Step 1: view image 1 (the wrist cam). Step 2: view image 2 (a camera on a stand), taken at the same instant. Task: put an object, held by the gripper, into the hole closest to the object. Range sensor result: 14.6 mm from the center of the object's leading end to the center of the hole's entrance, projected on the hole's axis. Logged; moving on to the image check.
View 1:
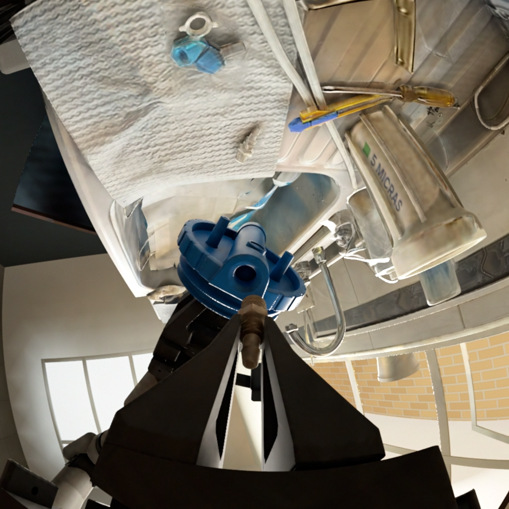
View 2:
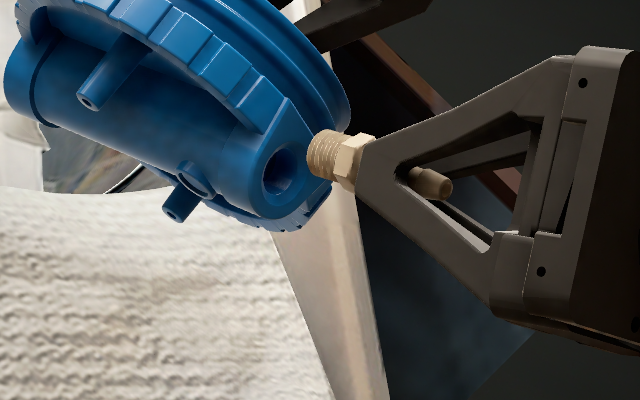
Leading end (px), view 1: (253, 304)
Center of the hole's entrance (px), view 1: (244, 277)
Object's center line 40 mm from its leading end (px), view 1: (250, 356)
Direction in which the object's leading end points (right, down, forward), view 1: [0.03, -0.35, 0.93]
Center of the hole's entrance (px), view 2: (285, 173)
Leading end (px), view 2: (321, 152)
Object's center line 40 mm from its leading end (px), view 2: (433, 185)
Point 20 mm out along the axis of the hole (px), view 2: (336, 194)
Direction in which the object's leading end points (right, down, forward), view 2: [-0.74, -0.24, 0.63]
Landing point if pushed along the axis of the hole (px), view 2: (284, 137)
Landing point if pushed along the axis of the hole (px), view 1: (254, 293)
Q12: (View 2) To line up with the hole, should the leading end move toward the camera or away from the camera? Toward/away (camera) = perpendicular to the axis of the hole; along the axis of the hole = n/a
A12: Away
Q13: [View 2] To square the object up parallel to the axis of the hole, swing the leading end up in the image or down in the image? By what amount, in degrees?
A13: Up, 4 degrees
